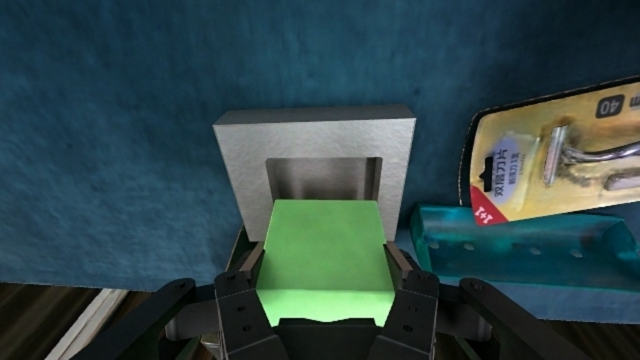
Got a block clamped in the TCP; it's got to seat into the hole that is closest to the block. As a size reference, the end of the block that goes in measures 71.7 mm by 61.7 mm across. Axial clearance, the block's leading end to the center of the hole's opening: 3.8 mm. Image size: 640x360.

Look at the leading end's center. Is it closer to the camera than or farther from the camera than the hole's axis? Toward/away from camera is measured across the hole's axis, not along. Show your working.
Leading end at x=325, y=228, hole at x=324, y=198
Gap along the axis ≈ 3.8 mm
Pushed straight in, it lands at x=325, y=224
Its miss has a component of 26.5 px farther from the camera
Scale that way ≈ 0.99 px/mm
Offset = 26.5 / 0.99 = 26.8 mm
Final answer: Farther
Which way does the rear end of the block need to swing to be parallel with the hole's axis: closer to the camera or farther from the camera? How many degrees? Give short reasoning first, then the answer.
If it were straight, the block would be seen about 46° from end-on
It's seen about 48° from end-on
Its rear end leans 48 - 46 = 2° farther from the camera, so its leading end points closer to the camera
Final answer: Closer, 2°
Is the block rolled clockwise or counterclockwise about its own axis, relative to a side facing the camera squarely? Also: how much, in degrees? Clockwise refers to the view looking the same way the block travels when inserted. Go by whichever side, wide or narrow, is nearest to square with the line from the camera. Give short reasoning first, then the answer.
Across its leading end, its midline runs from x=279, y=227 to x=371, y=229
Square to the camera, that would run from x=279, y=226 to x=371, y=230
So it's rolled about 2° counterclockwise
Final answer: Counterclockwise, 2°
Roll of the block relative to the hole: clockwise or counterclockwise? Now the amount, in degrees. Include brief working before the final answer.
Across its leading end, its midline runs from x=279, y=227 to x=371, y=229
Matched to the hole, that would run from x=279, y=228 to x=371, y=228
So it's rolled about 2° clockwise
Final answer: Clockwise, 2°
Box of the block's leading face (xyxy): [274, 197, 376, 254]
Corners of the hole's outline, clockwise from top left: x=263, y=158, x=383, y=155, x=374, y=230, x=278, y=230
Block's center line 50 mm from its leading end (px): x=322, y=291
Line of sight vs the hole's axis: 39°
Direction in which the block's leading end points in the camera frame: [0.05, -0.60, 0.80]
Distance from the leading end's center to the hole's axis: 26.7 mm
